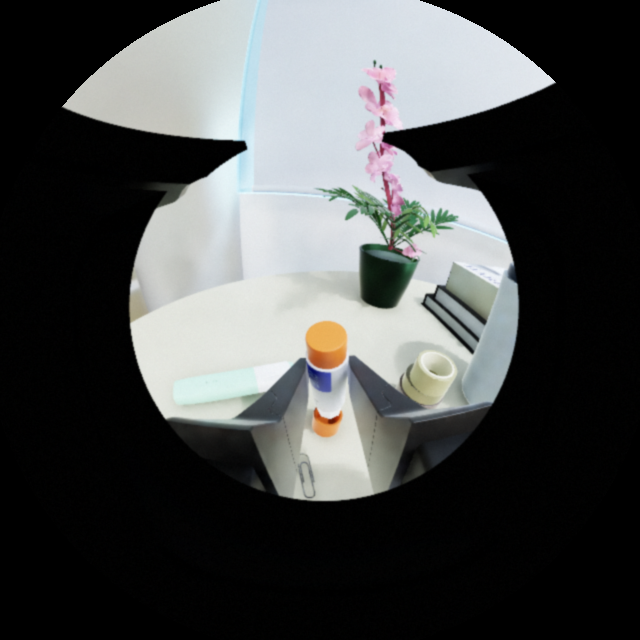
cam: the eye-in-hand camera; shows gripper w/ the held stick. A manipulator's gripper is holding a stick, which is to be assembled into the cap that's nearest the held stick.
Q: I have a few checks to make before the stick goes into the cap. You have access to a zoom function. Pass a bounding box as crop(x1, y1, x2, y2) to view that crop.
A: crop(250, 290, 380, 420)
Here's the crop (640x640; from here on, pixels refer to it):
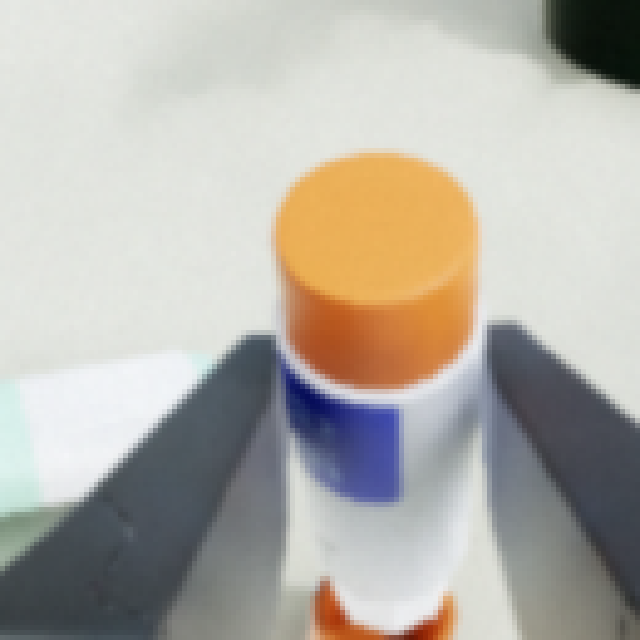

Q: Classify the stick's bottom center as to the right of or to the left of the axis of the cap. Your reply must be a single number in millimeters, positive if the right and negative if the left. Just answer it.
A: 0.0

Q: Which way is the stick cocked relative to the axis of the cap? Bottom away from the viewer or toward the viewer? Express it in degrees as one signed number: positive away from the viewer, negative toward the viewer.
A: +13

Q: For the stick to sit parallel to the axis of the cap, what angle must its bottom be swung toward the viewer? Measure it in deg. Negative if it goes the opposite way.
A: +13

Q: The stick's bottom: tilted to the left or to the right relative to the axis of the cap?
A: right

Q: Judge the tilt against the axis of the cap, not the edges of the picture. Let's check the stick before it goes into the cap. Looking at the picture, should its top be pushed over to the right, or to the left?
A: Right

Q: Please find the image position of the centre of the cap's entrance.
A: (385, 609)

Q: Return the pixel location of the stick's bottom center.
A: (391, 580)

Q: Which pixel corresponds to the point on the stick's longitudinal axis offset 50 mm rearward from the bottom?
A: (383, 395)

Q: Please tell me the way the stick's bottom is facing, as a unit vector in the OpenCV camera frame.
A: [0.05, 0.71, 0.71]

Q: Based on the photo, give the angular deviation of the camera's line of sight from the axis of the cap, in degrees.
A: 34°

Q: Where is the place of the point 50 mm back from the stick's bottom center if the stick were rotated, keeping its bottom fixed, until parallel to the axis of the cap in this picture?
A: (442, 326)

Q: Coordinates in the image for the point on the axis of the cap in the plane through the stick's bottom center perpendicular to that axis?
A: (391, 579)

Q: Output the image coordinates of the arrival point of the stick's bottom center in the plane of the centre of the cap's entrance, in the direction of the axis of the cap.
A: (384, 610)
